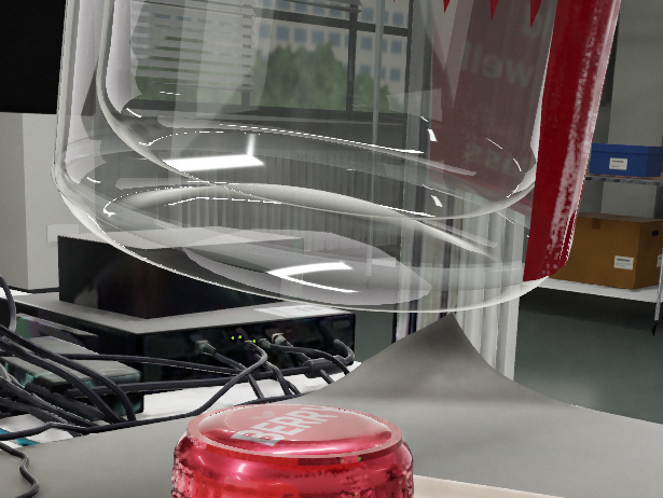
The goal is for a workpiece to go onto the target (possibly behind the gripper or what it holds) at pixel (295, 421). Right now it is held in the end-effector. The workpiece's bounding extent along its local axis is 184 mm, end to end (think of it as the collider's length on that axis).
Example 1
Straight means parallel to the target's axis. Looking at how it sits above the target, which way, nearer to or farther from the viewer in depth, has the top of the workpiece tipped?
Toward the viewer
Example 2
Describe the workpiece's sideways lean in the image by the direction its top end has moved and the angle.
Right, 6°
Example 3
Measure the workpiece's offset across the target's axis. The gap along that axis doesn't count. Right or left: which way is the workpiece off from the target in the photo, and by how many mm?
Right, 1 mm
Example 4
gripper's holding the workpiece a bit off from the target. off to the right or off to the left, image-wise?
to the right
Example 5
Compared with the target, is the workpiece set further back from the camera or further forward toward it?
Further forward
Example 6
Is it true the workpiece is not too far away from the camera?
Yes
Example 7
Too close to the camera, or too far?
Too close.
